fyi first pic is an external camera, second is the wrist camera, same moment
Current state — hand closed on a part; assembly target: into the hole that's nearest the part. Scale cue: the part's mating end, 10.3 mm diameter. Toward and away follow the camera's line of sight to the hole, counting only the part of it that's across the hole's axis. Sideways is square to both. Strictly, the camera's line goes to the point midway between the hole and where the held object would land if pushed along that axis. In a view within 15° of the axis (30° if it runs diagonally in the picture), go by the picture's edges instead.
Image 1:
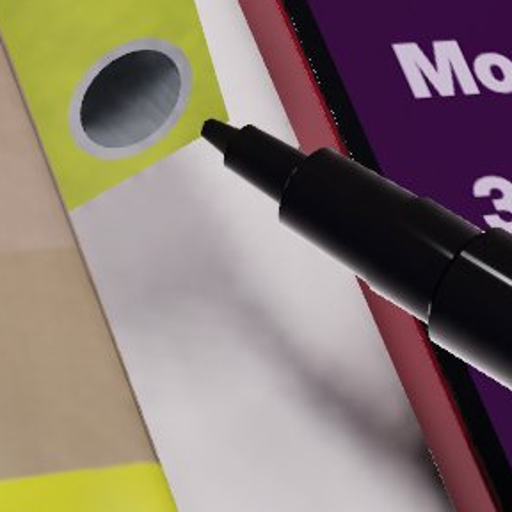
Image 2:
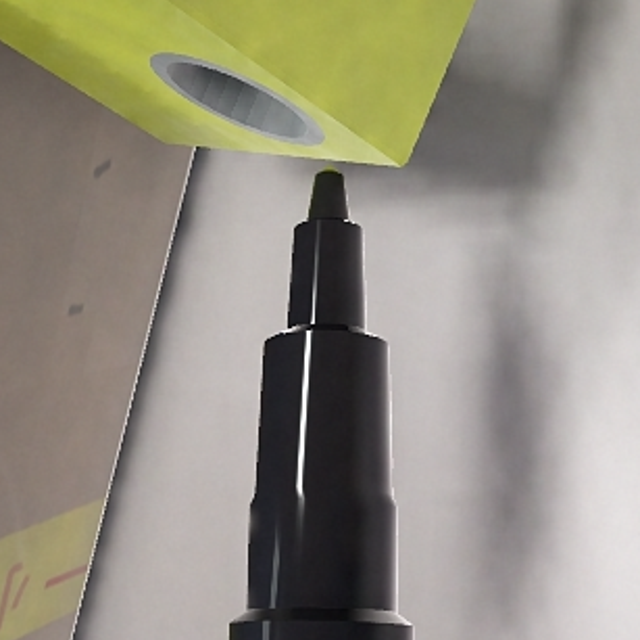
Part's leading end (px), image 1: [200, 123]
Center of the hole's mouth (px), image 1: [130, 99]
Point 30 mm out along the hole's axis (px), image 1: [269, 246]
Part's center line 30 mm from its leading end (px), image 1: [416, 253]
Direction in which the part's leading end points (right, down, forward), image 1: [-0.79, -0.47, 0.40]
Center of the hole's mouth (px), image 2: [237, 101]
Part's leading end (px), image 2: [329, 164]
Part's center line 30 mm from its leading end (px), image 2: [323, 534]
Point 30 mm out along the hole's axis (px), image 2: [91, 441]
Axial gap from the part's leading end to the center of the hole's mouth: 2 mm
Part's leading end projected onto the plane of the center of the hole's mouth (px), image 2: [339, 142]
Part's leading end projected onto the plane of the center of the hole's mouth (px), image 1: [191, 114]
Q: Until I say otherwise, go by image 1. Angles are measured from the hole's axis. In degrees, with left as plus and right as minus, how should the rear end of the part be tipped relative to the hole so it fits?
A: +14°
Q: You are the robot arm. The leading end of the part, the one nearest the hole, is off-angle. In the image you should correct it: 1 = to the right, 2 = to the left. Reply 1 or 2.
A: 1
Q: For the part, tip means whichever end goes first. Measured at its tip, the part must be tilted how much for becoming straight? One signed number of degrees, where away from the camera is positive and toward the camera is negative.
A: +18°
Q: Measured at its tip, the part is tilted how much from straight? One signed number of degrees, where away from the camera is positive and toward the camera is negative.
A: -18°
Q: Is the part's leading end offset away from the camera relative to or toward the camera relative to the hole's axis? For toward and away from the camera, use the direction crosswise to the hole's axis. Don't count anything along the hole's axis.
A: Away
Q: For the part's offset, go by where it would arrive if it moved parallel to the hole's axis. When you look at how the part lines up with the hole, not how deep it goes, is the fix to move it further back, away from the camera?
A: No
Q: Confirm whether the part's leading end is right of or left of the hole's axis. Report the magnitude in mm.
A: Right, 4 mm
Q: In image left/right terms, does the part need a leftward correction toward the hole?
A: Yes
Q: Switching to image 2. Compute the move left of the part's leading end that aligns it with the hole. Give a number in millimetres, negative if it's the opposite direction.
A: 9
